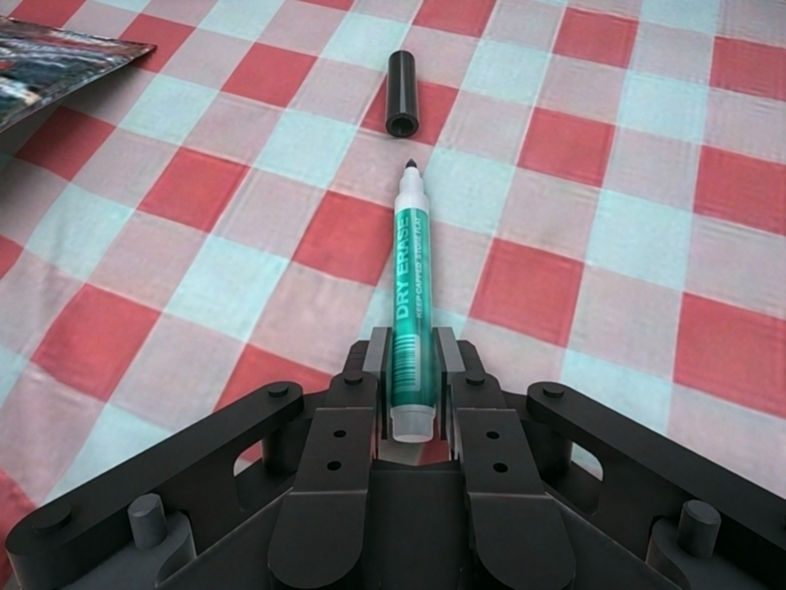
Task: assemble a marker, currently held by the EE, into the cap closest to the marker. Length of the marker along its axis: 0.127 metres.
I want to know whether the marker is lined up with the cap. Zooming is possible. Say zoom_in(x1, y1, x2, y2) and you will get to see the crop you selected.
zoom_in(340, 80, 480, 220)
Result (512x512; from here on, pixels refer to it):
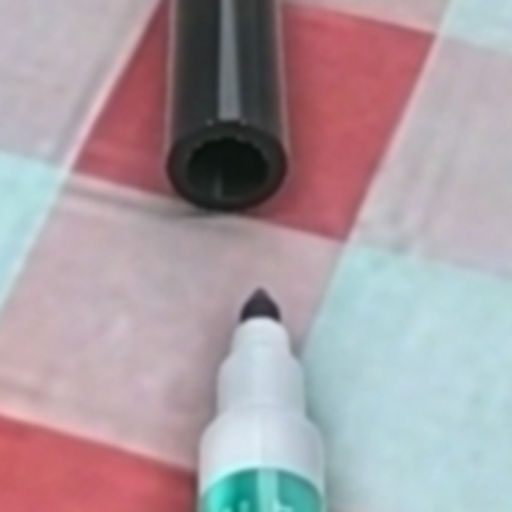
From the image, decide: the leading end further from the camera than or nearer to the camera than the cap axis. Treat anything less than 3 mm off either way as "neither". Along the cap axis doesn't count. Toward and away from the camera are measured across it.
neither
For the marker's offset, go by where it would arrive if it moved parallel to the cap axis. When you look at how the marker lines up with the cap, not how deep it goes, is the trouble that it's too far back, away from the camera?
Yes
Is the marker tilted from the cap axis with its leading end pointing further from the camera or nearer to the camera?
Further
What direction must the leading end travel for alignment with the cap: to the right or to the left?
Left
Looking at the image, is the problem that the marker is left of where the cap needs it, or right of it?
It's right of it.
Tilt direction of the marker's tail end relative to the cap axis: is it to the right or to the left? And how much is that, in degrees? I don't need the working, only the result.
1 deg left
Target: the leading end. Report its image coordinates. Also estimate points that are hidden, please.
(260, 291)
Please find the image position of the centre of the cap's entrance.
(226, 169)
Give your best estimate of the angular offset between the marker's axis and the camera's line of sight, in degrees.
42
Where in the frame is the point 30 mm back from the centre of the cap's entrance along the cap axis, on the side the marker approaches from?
(228, 354)
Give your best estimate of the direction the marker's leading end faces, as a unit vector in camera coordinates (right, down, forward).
[0.02, -0.86, 0.50]
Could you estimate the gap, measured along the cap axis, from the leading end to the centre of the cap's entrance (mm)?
18.4
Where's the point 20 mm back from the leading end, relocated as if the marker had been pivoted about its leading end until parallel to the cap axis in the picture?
(262, 420)
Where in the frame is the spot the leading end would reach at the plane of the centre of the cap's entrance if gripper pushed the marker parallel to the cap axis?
(258, 181)
